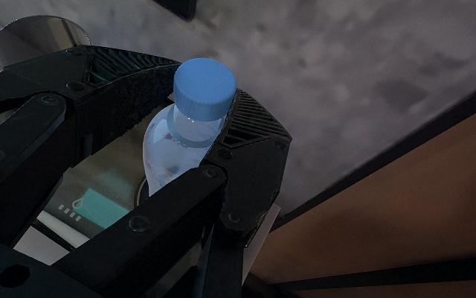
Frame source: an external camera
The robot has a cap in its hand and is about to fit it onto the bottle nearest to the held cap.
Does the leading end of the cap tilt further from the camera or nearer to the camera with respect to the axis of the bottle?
Nearer
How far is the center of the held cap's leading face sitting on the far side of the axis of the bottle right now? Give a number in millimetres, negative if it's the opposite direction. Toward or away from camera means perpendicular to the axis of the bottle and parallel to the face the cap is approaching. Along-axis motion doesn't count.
5.1
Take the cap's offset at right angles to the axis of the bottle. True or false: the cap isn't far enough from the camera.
False
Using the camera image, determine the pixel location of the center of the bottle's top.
x=198, y=111
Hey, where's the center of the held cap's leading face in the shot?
x=203, y=98
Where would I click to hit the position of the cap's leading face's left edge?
x=173, y=91
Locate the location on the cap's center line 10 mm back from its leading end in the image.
x=205, y=84
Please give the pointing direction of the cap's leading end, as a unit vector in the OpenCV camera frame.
[-0.20, 0.51, 0.83]
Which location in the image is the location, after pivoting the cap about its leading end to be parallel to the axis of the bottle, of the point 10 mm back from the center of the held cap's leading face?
x=206, y=86
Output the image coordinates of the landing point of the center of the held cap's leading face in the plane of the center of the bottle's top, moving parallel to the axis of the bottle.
x=202, y=103
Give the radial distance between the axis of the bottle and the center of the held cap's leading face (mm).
5.2
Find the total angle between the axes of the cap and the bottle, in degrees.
5
